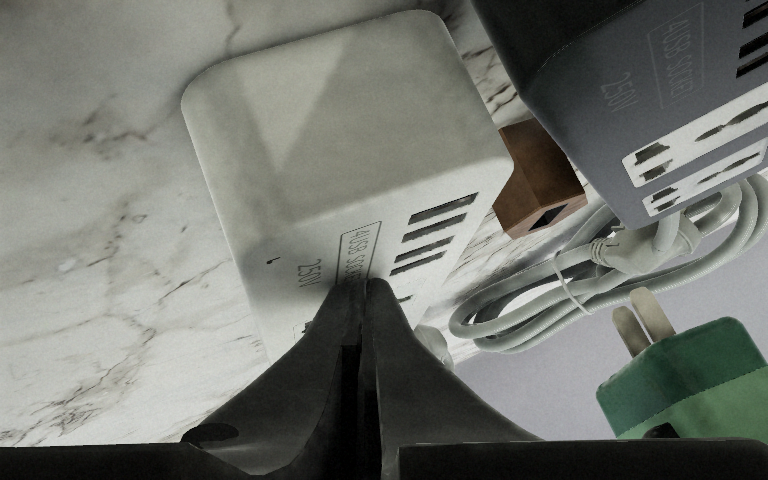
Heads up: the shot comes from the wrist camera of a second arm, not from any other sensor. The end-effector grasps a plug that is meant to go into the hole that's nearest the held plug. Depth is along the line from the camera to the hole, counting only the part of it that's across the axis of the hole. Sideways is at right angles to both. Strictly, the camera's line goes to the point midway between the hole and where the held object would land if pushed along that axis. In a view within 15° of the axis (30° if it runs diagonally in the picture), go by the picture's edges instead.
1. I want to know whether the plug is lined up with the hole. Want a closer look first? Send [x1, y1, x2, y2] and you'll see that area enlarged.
[428, 120, 768, 460]
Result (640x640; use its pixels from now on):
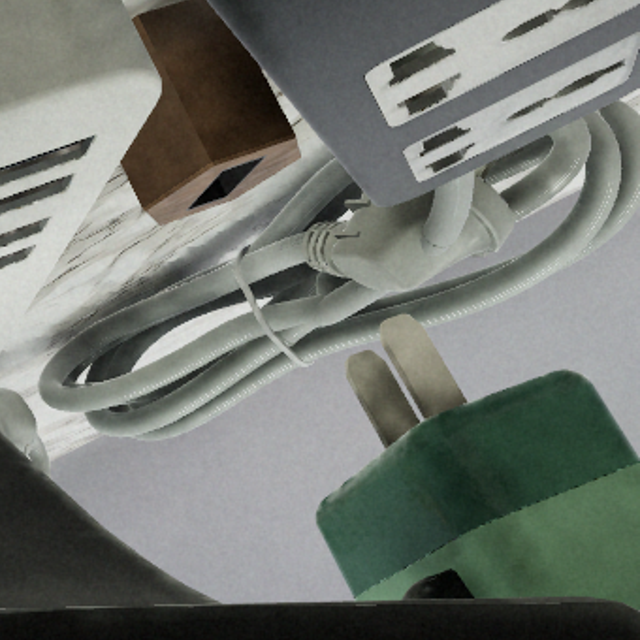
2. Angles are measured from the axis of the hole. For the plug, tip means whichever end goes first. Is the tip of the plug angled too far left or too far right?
Too far left
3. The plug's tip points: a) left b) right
a
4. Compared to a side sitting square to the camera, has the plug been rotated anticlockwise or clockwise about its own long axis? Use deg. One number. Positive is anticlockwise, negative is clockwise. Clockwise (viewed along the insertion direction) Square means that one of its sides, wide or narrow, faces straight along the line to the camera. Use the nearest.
-31
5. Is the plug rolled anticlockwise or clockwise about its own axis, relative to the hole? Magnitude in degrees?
Anticlockwise, 1 deg
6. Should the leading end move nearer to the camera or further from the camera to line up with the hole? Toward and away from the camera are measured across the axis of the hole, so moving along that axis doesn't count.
Nearer
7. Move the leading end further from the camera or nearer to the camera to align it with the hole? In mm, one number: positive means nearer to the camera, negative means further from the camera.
4.7
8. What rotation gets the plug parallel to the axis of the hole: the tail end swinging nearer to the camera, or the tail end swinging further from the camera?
Further
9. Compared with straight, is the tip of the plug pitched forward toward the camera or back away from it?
The tip is pitched back away from the camera.
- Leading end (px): (374, 336)
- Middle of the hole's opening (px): (224, 184)
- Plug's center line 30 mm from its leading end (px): (487, 536)
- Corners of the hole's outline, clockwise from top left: (222, 171), (265, 156), (226, 196), (187, 210)
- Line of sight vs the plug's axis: 78 deg
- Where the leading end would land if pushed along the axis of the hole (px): (283, 162)
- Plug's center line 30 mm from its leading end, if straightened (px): (479, 539)
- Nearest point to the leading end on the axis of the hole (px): (313, 360)
